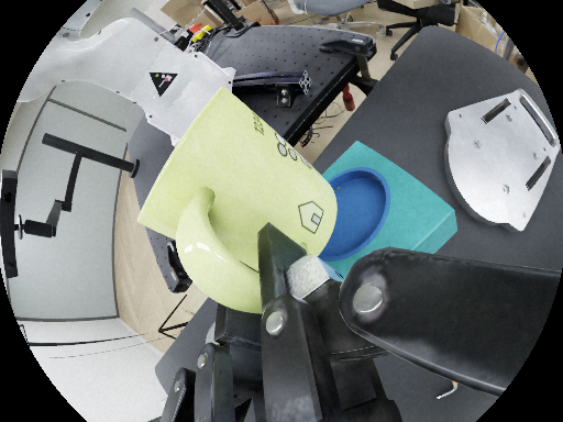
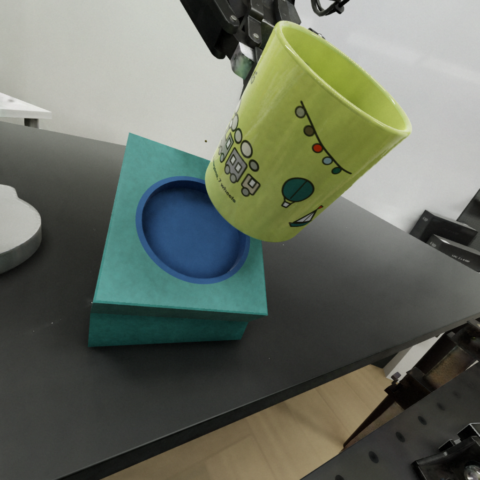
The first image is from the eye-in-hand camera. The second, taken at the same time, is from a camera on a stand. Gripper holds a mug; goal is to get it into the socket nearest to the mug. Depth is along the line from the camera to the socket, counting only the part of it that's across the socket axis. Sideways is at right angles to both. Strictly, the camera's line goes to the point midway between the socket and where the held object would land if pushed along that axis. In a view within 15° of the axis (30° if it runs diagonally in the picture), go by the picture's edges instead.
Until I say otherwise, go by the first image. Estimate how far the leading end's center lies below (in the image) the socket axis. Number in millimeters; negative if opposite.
34
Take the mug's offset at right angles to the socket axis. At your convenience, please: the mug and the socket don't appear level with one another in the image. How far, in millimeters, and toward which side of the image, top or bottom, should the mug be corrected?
Toward the top, 34 mm
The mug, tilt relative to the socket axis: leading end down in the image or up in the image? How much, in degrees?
0°
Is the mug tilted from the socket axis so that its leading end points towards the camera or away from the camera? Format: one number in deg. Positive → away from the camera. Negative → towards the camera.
7
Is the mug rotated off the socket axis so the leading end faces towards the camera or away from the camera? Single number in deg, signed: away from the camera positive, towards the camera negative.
7
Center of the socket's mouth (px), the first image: (340, 209)
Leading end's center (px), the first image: (289, 223)
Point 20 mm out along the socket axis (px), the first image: (327, 197)
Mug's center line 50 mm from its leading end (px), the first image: (236, 190)
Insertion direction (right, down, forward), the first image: [0.72, 0.50, 0.48]
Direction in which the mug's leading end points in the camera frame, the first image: [0.68, 0.45, 0.58]
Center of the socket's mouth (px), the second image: (198, 226)
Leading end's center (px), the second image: (255, 196)
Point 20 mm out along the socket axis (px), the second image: (208, 213)
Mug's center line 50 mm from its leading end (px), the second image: (294, 145)
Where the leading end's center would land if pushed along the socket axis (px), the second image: (233, 219)
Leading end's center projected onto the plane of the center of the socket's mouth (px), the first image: (319, 243)
